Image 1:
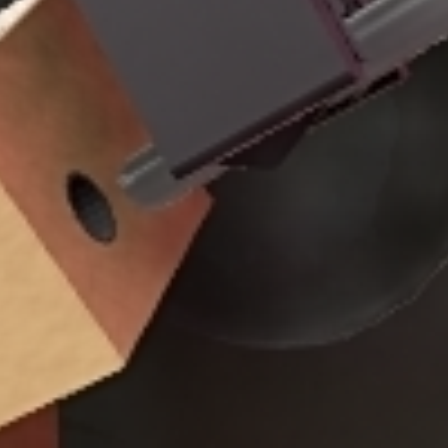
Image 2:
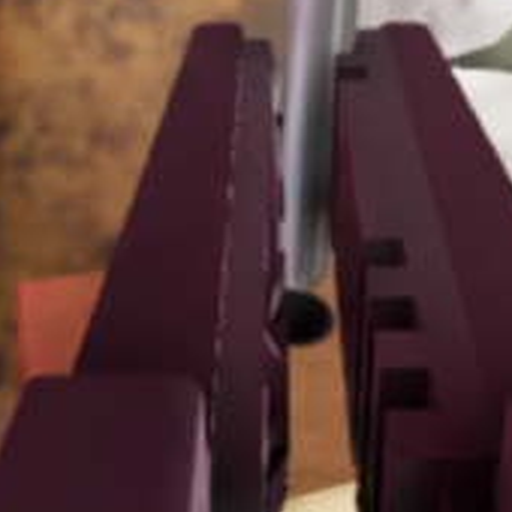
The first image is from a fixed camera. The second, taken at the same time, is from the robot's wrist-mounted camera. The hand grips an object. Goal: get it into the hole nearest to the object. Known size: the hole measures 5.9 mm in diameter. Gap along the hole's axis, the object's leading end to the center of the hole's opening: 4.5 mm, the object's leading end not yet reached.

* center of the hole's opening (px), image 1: [90, 207]
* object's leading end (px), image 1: [135, 189]
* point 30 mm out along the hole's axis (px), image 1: [407, 35]
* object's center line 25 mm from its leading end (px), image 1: [394, 28]
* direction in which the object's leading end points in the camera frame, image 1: [-0.70, 0.47, 0.53]
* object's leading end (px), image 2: [301, 271]
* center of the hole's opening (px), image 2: [295, 317]
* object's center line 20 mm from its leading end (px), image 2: [318, 67]
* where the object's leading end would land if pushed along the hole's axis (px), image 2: [298, 313]
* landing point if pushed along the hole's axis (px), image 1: [92, 212]
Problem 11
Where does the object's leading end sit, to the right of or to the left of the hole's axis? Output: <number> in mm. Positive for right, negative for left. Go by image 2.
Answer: +0.2
